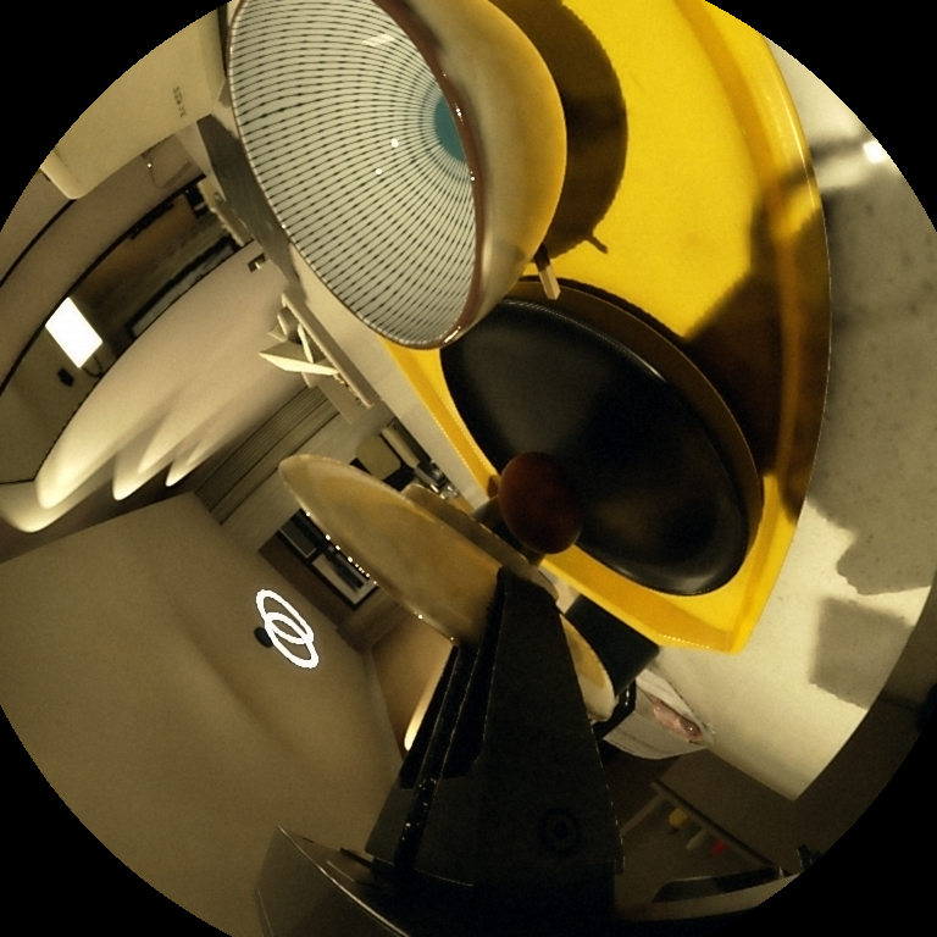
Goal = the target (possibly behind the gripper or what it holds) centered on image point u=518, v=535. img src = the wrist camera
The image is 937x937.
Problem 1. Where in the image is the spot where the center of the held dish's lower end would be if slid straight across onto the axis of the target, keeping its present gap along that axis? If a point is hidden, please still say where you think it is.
(495, 559)

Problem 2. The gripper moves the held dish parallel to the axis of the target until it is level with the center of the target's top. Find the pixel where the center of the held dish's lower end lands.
(509, 517)

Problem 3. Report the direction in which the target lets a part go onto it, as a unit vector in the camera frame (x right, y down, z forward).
[0.71, -0.66, 0.23]

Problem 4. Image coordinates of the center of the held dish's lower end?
(483, 543)

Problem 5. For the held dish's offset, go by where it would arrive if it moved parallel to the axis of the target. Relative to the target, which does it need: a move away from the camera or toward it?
away

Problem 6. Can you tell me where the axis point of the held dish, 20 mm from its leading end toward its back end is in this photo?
(457, 576)

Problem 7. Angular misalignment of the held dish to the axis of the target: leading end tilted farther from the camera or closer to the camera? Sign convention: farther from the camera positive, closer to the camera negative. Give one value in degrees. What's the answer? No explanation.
0

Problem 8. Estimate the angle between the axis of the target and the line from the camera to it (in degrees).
79

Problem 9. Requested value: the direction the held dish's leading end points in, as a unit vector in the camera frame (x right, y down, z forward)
[0.61, -0.75, 0.25]

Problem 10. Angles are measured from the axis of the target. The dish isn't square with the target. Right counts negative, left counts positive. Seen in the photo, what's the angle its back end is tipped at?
-8°
